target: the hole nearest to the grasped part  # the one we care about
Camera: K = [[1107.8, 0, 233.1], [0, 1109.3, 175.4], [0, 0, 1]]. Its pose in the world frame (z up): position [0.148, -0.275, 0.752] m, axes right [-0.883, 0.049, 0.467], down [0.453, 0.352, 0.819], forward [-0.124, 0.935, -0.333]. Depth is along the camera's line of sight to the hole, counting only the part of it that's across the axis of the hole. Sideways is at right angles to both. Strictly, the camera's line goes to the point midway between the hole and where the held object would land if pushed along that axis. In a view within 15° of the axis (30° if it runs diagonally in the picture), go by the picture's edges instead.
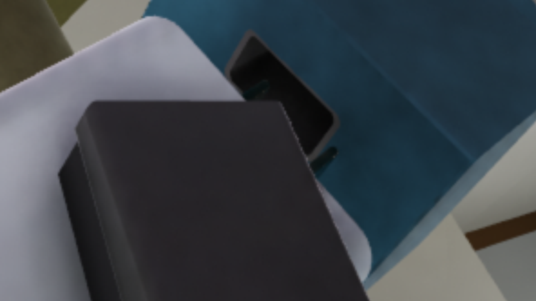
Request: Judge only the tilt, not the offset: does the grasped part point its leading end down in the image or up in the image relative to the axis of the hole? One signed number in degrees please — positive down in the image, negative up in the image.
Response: -1
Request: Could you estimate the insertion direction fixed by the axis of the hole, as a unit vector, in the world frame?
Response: [-0.82, 0.51, -0.26]
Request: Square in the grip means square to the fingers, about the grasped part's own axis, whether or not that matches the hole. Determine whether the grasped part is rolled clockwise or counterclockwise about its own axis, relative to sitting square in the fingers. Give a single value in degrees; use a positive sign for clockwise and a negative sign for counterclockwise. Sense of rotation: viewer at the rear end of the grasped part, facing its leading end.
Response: -3
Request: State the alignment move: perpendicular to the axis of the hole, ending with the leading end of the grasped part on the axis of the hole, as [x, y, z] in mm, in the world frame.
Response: [1.5, -0.1, -4.8]
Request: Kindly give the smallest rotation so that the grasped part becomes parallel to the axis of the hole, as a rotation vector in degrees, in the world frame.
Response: [1, 1, -1]
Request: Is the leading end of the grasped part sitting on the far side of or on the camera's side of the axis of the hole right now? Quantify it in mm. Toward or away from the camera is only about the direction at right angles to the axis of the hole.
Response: camera's side, 2 mm
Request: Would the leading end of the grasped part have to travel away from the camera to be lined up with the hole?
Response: yes
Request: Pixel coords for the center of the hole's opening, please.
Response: (280, 96)
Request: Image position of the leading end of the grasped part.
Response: (294, 127)
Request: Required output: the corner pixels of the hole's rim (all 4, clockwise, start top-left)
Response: (252, 33), (337, 118), (307, 158), (227, 76)
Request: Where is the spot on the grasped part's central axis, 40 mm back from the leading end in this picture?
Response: (91, 266)
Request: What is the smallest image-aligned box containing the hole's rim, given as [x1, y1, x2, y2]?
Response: [227, 33, 337, 158]
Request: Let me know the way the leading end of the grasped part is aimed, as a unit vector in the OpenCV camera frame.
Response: [0.62, -0.43, 0.66]
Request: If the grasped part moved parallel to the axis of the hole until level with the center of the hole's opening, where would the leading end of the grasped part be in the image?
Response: (306, 119)
